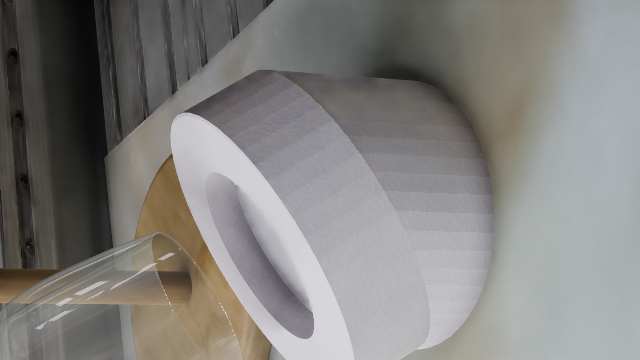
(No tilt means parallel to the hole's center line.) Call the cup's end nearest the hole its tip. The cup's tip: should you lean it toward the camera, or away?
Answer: toward
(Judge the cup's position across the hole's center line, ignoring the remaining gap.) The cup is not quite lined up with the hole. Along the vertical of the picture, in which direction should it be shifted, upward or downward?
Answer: Upward
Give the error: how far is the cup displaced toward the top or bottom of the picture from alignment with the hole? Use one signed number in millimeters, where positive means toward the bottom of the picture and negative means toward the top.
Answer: +5 mm
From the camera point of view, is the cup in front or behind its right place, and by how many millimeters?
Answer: Behind, 12 mm
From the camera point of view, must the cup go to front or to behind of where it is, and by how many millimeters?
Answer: To front, 12 mm
